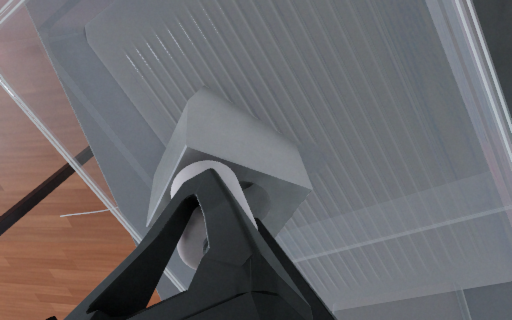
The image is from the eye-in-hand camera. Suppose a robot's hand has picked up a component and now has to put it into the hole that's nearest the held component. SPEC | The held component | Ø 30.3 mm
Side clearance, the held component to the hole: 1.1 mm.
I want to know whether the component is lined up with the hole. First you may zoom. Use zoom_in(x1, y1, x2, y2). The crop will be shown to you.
zoom_in(80, 90, 290, 300)
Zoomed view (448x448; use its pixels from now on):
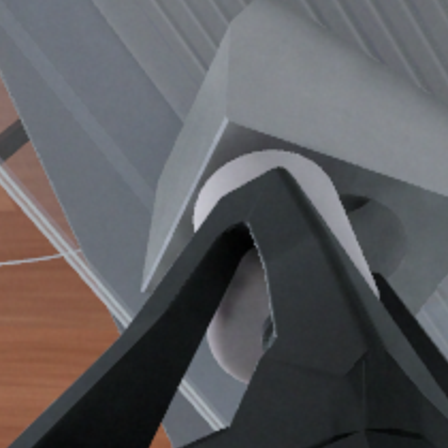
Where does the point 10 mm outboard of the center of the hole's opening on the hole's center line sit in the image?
(342, 279)
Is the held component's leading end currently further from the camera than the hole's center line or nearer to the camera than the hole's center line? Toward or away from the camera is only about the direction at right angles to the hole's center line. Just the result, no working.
nearer
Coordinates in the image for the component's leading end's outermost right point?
(335, 198)
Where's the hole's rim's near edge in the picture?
(335, 194)
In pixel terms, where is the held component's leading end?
(266, 209)
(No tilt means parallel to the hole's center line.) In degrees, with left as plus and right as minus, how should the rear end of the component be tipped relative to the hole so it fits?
+8°
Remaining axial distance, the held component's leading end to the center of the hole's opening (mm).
5.2 mm
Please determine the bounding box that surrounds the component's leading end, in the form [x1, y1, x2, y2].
[193, 147, 335, 266]
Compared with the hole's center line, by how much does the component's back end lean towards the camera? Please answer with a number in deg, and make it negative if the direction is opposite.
6
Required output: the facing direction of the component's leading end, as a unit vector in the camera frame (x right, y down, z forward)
[-0.26, -0.48, 0.84]
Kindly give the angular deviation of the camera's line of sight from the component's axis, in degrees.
34
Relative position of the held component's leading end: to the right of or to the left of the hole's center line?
left
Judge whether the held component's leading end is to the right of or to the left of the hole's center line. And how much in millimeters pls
15.3 mm left
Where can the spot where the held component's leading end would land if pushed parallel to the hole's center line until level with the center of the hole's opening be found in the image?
(265, 194)
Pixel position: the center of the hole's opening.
(338, 248)
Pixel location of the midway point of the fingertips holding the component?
(306, 240)
